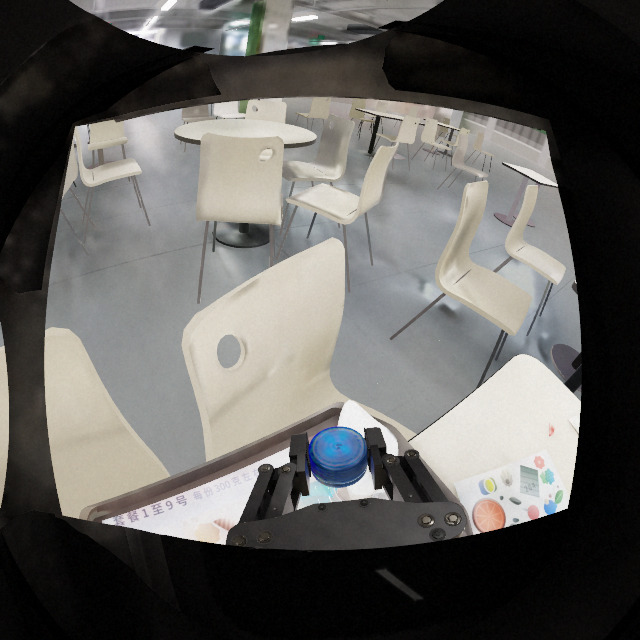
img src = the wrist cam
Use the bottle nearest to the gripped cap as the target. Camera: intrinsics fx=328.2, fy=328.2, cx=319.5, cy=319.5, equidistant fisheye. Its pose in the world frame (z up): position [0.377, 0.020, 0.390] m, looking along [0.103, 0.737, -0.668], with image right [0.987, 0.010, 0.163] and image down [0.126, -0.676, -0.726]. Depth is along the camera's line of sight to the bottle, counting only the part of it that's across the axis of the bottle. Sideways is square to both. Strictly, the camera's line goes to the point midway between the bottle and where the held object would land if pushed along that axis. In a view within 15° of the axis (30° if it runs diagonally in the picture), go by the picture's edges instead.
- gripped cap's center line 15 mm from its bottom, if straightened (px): (345, 454)

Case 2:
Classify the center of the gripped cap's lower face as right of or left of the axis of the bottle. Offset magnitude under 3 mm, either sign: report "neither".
left

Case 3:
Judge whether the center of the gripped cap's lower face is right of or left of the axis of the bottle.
left
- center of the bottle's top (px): (361, 477)

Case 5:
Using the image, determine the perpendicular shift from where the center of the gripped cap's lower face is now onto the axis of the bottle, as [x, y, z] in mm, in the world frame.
[16.8, -2.0, 0.0]
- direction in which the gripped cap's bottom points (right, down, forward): [0.08, 0.88, 0.47]
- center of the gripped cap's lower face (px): (338, 465)

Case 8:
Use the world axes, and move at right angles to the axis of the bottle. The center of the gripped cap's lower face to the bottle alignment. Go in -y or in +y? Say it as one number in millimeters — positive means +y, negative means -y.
-2

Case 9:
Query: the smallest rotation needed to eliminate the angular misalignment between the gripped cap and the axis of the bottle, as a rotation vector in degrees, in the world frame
[15, 14, 0]
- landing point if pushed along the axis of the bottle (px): (334, 473)

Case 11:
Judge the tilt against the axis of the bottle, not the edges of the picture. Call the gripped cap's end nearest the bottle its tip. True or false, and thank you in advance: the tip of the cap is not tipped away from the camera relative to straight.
True

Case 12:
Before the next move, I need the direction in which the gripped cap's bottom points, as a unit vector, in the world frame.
[0.24, -0.25, -0.94]

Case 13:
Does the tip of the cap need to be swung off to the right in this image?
No.
